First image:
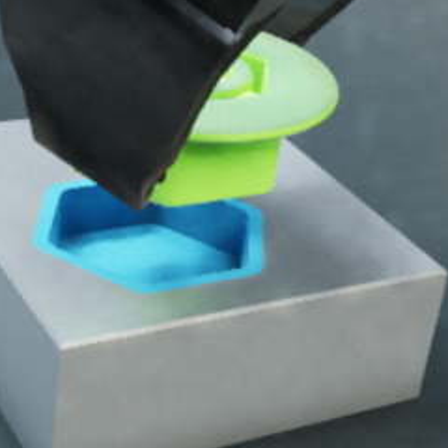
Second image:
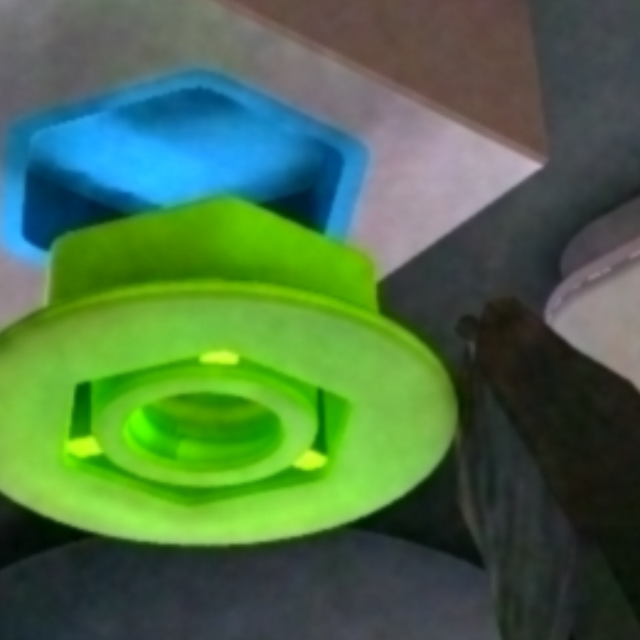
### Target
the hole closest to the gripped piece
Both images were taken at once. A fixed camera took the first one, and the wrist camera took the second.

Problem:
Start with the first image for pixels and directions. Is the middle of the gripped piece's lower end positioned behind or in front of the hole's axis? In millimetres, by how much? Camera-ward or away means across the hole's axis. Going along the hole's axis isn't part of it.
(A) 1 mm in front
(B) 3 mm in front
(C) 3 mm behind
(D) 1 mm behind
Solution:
B
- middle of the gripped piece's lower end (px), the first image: [173, 157]
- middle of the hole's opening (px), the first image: [151, 226]
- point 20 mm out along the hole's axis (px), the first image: [167, 81]
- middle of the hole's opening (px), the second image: [179, 198]
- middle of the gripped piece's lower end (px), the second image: [204, 296]
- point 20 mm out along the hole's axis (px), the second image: [180, 412]
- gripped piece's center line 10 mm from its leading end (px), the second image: [204, 410]
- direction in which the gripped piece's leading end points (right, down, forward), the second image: [0.00, -0.81, 0.59]
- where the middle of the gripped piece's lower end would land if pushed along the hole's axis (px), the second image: [203, 177]
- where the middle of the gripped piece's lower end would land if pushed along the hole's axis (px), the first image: [164, 239]
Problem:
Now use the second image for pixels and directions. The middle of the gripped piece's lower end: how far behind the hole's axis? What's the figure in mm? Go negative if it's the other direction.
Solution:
-3
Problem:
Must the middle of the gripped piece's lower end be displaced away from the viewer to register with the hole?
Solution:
yes
